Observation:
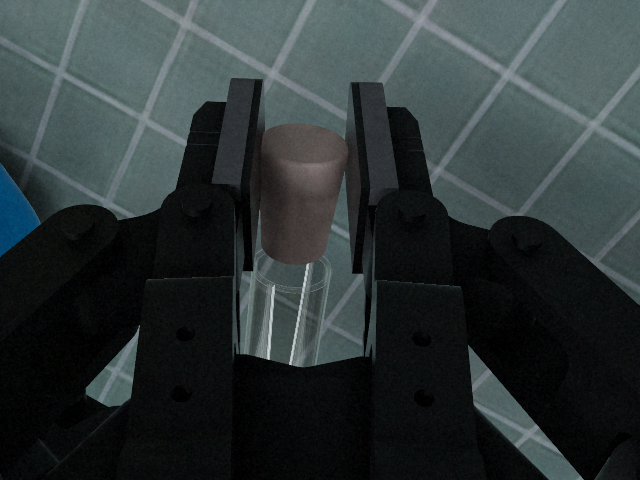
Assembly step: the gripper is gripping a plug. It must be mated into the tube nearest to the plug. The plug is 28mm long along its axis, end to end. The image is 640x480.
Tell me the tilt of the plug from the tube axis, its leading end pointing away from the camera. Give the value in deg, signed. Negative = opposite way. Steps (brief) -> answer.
If it were straight, the plug would be seen about 58° from end-on
It's seen about 55° from end-on
Its back end leans 58 - 55 = 3° towards the camera, so its leading end points away from the camera
Final answer: 3
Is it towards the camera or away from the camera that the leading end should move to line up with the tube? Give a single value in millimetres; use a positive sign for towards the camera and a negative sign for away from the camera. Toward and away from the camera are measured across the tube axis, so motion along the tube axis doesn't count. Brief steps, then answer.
Leading end at x=293, y=246, tube at x=291, y=265
Gap along the axis ≈ 4.3 mm
Pushed straight in, it lands at x=291, y=261
Its miss has a component of 4.0 px away from the camera
Scale that way ≈ 2.33 px/mm
Offset = 4.0 / 2.33 = 1.7 mm
Final answer: 1.7
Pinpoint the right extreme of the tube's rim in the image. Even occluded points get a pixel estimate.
x=327, y=269
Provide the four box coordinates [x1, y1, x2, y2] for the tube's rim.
[256, 246, 327, 286]
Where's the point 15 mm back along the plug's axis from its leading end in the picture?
x=299, y=192
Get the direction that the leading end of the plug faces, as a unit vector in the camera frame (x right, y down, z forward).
[-0.11, 0.82, 0.57]
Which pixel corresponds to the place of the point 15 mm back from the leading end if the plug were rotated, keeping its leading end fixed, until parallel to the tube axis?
x=300, y=190
